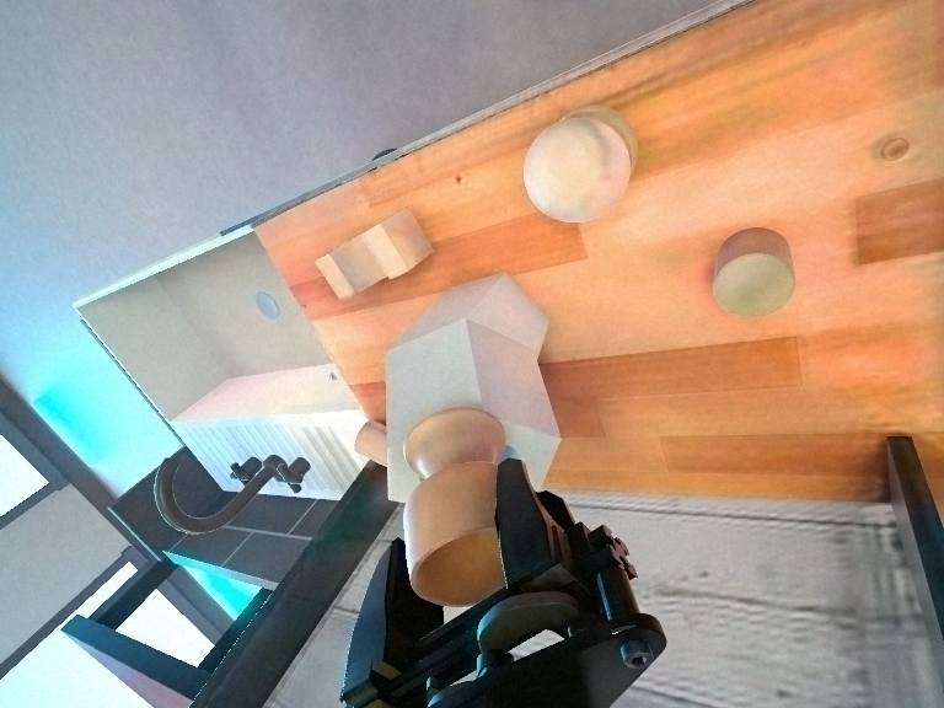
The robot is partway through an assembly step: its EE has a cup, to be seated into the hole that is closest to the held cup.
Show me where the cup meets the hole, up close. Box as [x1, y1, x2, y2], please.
[280, 290, 670, 680]
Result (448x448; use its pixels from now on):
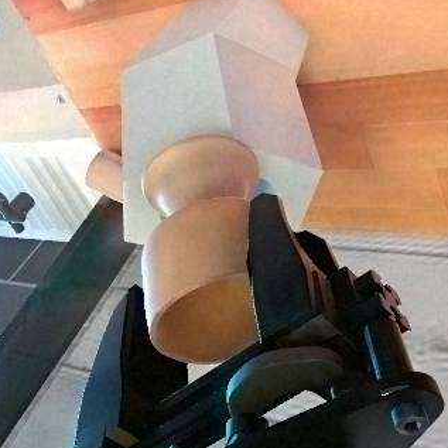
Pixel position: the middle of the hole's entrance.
(220, 208)
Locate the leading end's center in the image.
(201, 177)
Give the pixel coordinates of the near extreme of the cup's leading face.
(193, 134)
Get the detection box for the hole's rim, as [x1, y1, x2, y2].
[159, 173, 279, 238]
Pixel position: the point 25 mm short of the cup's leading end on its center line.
(212, 233)
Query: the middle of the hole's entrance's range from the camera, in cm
23.1 cm
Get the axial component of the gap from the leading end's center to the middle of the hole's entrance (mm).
4
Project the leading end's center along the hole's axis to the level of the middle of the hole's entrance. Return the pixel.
(200, 168)
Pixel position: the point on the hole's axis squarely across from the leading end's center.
(221, 216)
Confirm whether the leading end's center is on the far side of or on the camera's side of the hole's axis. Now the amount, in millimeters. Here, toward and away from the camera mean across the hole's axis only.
30 mm to the camera's side
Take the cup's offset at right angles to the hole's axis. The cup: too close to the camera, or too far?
Too close
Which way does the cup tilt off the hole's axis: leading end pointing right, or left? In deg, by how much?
3° left
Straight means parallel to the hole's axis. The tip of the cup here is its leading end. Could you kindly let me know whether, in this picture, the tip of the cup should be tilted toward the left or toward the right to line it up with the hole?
The tip should be tilted toward the right.
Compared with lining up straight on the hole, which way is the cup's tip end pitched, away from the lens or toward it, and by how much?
Away from the lens, 9°
